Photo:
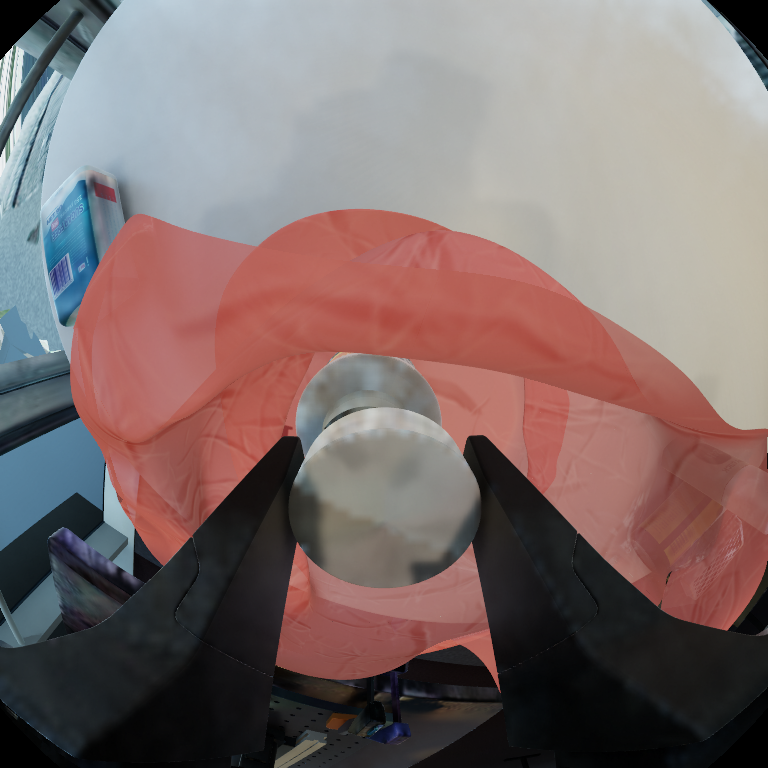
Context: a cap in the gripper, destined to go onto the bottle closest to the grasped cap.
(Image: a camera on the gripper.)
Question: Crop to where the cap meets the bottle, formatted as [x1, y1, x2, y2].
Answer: [260, 320, 490, 550]
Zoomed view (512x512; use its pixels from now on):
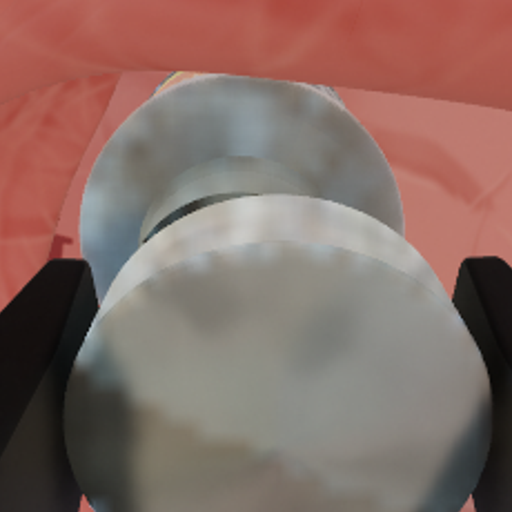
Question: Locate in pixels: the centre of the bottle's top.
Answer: (238, 300)
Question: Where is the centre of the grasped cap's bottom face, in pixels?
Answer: (276, 372)
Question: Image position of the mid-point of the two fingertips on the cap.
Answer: (256, 295)
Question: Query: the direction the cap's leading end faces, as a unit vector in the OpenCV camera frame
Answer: [-0.02, -0.20, 0.98]
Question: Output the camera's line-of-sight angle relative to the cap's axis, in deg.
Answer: 29
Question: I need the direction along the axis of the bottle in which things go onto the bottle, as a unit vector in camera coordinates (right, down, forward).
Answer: [-0.03, -0.20, 0.98]
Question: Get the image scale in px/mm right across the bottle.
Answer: 7.2
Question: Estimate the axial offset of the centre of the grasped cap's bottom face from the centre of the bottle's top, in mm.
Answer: 25.5
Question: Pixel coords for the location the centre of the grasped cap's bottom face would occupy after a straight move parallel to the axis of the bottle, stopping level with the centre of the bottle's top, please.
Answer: (271, 283)
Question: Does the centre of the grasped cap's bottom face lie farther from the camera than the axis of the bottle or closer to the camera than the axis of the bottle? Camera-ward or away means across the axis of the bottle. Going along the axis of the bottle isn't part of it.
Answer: closer
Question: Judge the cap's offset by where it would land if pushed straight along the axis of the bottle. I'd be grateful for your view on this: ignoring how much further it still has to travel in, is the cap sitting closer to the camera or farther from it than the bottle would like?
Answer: closer
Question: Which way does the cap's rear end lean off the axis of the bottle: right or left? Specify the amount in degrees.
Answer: 0°
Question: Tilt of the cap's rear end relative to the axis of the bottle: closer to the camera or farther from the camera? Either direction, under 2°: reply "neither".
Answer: neither
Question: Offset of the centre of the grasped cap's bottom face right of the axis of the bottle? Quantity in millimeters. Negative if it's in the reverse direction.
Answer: 4.5
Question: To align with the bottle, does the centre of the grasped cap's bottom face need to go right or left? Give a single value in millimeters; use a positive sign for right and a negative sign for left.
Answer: -4.5
